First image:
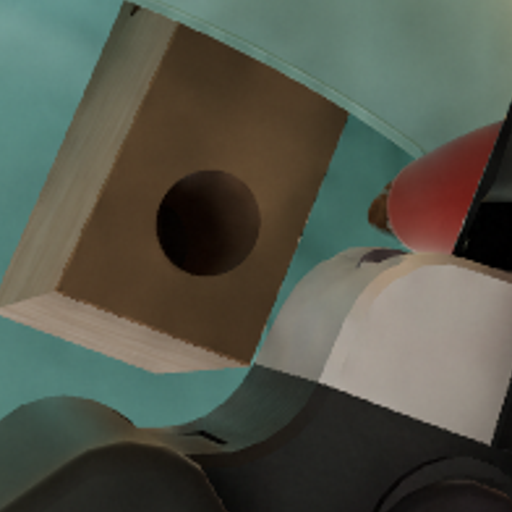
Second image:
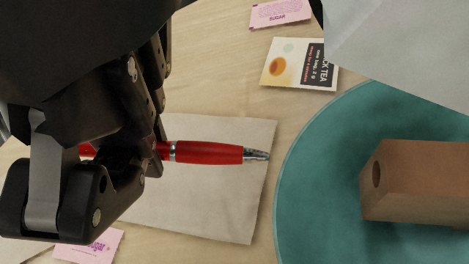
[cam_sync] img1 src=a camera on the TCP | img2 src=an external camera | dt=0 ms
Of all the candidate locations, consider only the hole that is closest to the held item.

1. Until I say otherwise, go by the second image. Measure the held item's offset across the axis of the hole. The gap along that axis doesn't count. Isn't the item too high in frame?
Yes
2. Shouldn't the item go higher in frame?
No
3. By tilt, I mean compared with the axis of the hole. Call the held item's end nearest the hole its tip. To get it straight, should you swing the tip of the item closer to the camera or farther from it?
closer
